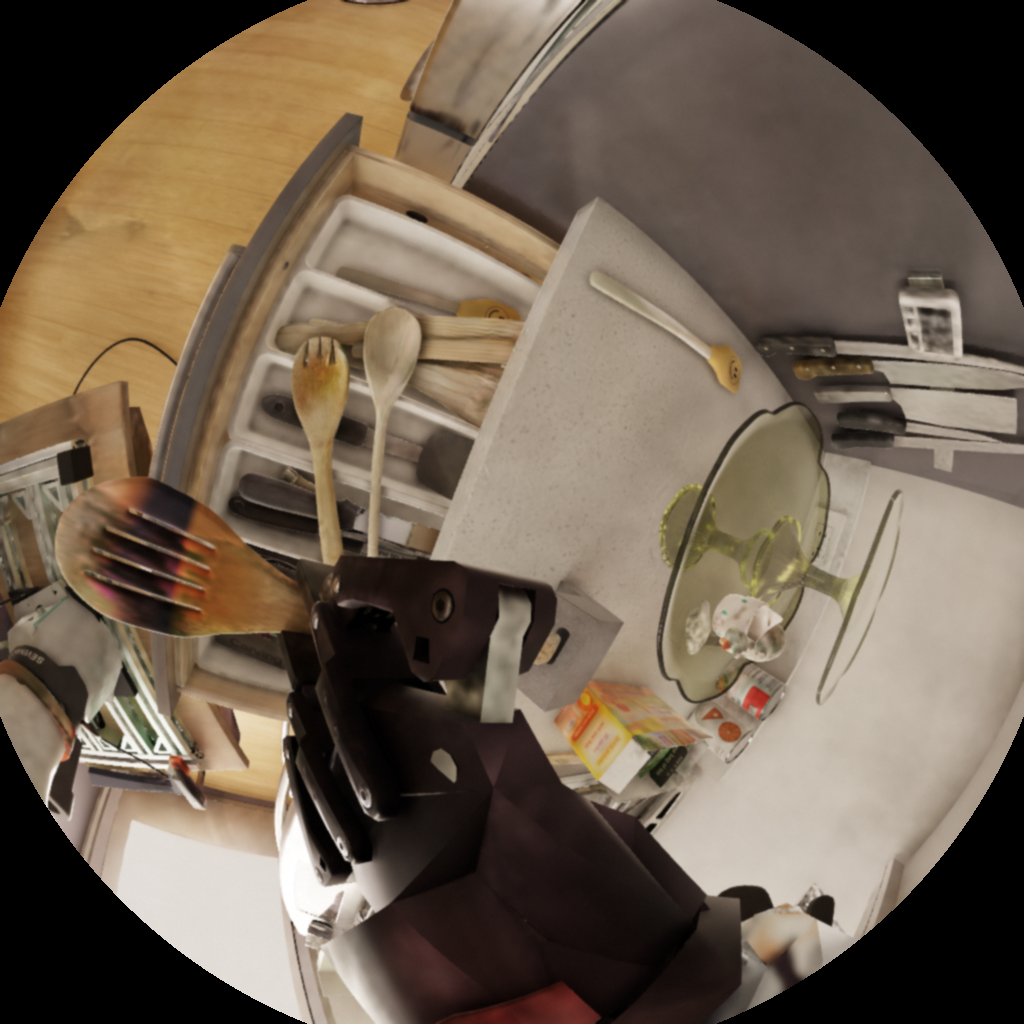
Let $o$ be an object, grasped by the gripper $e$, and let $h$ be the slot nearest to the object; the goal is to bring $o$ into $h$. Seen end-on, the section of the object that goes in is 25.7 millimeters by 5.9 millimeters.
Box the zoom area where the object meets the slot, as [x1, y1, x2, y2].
[520, 590, 620, 690]
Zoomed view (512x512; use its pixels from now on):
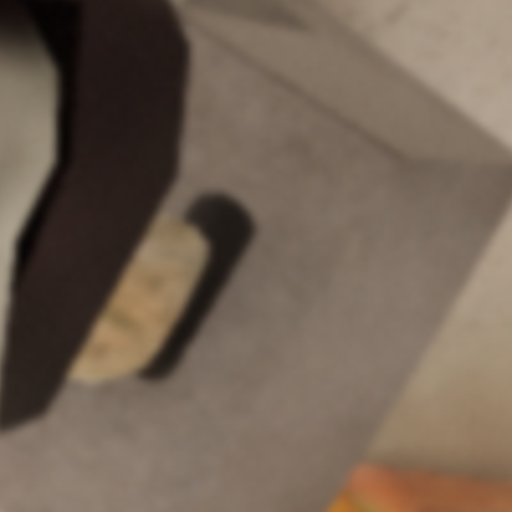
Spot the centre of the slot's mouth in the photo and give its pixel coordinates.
(182, 287)
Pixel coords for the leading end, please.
(176, 303)
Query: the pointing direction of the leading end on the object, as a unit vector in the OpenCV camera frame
[0.68, 0.32, 0.66]
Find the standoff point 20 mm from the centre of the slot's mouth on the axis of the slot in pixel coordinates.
(109, 289)
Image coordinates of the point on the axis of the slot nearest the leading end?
(129, 289)
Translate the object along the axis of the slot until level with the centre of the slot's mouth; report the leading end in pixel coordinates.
(228, 300)
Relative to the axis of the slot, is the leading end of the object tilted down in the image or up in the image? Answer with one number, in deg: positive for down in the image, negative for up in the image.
4.0
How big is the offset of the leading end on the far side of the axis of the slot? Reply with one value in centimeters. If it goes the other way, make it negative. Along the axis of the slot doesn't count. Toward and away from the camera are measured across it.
-0.75
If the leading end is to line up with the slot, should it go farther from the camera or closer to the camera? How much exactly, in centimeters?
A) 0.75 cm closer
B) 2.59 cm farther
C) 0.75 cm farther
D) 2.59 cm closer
C
